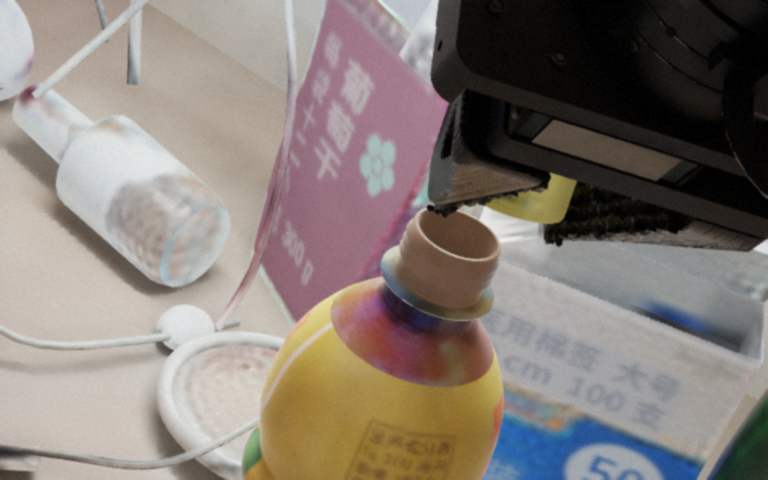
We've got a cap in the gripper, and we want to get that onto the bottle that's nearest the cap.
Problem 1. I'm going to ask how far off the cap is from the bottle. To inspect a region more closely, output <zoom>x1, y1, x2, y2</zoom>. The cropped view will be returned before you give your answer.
<zoom>330, 80, 670, 420</zoom>
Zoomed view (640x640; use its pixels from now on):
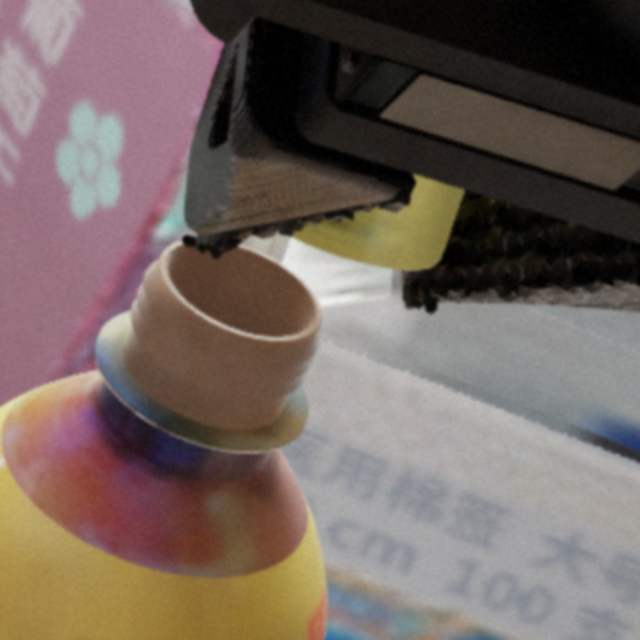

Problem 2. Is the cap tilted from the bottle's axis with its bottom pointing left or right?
right
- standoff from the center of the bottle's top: 24.3 mm

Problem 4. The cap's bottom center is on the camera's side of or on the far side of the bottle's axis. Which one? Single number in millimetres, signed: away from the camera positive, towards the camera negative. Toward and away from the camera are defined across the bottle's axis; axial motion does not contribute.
-15.3
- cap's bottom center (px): (332, 221)

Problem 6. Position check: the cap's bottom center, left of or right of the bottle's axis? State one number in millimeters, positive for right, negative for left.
7.9

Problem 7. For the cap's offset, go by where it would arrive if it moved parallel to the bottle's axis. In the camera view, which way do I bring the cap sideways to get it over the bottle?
To the left
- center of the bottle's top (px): (240, 289)
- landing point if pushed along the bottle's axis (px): (269, 362)

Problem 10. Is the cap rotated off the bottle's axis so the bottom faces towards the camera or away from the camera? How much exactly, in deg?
towards, 12°

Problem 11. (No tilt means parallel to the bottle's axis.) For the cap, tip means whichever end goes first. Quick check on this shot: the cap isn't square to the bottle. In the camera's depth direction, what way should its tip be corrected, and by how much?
Away from the camera, 12°
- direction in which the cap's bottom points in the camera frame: [-0.32, 0.89, 0.32]
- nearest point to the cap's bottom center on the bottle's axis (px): (301, 150)
